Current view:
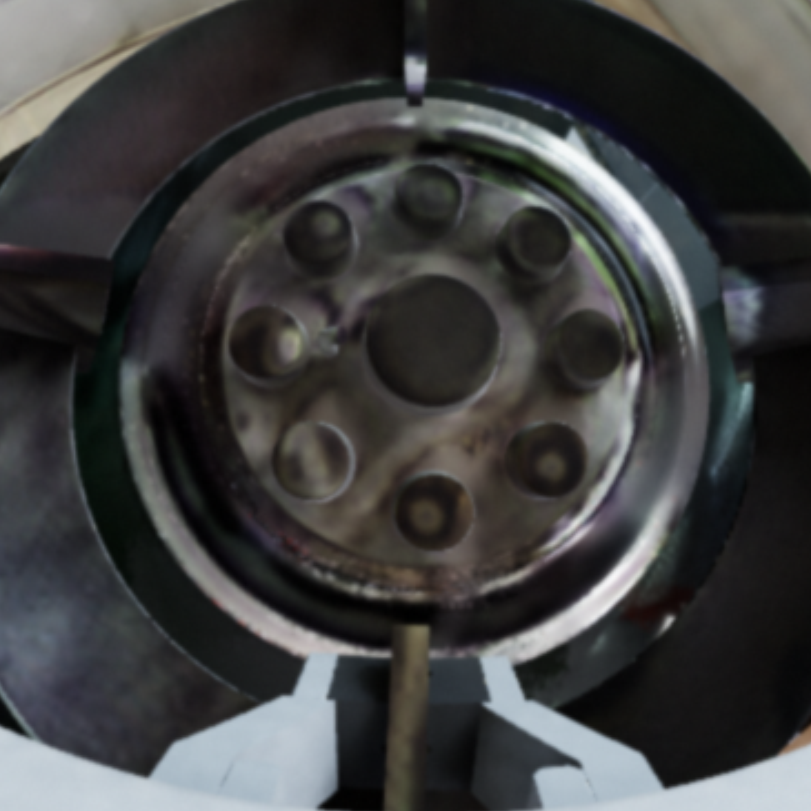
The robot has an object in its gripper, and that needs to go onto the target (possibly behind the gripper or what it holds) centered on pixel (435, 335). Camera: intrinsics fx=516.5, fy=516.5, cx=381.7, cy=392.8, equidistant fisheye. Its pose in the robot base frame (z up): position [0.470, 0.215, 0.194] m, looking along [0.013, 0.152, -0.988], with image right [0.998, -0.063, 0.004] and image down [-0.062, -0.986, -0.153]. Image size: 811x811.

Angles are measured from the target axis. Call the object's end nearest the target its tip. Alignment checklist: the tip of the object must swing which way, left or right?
left
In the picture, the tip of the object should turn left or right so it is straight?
left
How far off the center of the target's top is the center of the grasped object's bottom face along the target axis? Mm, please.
14.3 mm
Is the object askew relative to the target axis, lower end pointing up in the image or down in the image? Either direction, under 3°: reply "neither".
down
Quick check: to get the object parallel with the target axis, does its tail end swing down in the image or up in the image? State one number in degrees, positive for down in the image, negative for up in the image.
8
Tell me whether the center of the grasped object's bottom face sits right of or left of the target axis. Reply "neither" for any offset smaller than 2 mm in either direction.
left
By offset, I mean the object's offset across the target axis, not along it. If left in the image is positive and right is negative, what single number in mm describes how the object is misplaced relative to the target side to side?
+7.4 mm
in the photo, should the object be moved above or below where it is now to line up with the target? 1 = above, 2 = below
1
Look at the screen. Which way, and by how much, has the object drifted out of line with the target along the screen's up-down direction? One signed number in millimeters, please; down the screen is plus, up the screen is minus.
+12.6 mm
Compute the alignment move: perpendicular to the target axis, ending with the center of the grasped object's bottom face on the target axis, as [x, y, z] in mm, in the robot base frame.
[8.2, 12.1, 0.0]
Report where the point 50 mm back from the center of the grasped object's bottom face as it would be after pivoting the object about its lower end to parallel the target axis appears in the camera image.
[433, 307]
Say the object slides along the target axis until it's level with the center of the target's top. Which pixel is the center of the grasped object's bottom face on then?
[411, 376]
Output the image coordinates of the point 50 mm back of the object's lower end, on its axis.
[417, 273]
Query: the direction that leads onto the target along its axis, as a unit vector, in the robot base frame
[0.00, 0.00, -1.00]
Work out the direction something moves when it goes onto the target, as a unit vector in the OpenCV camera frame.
[0.00, 0.15, 0.99]
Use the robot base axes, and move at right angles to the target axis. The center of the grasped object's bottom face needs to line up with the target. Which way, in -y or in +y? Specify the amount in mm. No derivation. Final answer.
+y, 12.1 mm
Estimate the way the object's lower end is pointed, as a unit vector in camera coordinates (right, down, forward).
[0.05, 0.28, 0.96]
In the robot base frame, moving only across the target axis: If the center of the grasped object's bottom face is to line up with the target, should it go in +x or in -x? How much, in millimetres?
+x, 8.2 mm
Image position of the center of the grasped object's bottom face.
[414, 366]
